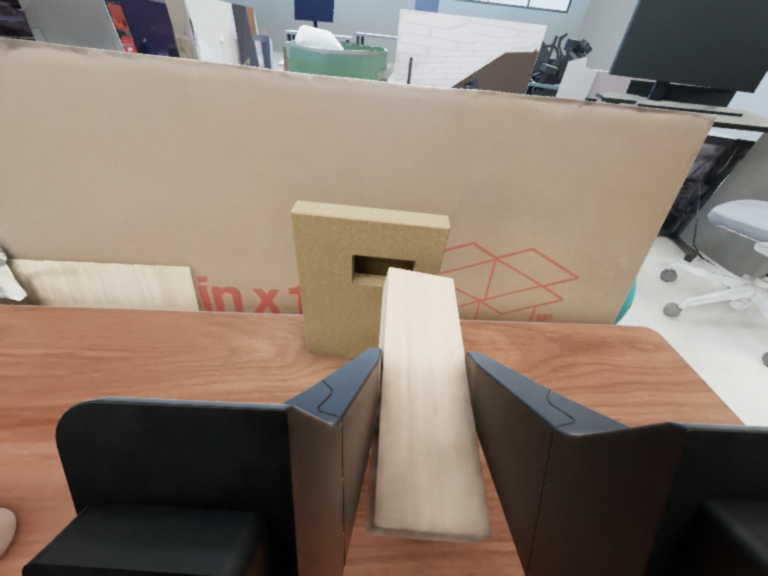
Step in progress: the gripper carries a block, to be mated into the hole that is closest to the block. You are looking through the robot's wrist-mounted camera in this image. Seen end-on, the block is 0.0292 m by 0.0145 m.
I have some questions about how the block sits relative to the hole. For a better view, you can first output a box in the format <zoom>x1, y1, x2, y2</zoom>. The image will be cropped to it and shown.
<zoom>180, 100, 640, 560</zoom>
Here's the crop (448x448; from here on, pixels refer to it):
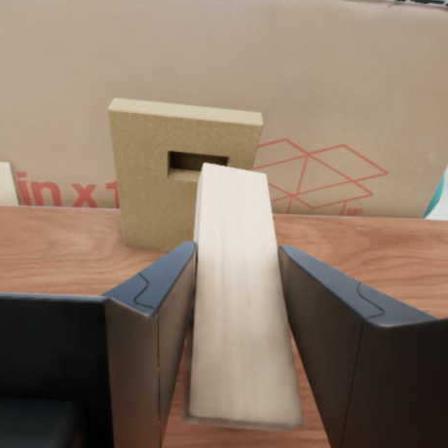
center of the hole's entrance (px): [197, 168]
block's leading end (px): [231, 178]
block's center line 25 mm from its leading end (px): [232, 222]
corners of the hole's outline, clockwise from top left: [167, 150], [230, 157], [225, 184], [167, 178]
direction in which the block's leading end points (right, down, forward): [0.05, -0.71, 0.70]
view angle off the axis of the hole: 37°
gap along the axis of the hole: 29 mm
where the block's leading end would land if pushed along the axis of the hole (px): [229, 144]
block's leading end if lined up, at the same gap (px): [194, 203]
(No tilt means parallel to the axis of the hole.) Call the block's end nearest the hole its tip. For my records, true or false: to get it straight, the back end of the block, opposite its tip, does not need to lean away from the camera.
True
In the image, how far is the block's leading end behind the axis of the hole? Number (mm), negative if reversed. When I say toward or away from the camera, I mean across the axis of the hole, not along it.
-17
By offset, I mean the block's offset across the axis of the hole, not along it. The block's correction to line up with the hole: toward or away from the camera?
Away
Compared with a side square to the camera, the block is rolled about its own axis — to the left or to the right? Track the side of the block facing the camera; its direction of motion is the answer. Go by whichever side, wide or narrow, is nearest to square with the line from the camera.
right
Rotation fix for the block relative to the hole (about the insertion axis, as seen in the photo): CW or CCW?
CCW
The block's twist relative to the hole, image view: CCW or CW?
CW
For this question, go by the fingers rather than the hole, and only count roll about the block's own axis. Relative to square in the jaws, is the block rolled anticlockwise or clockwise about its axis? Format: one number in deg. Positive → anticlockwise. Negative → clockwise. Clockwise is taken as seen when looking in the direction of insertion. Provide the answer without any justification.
-12
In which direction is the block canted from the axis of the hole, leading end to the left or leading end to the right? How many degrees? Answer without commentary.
0°
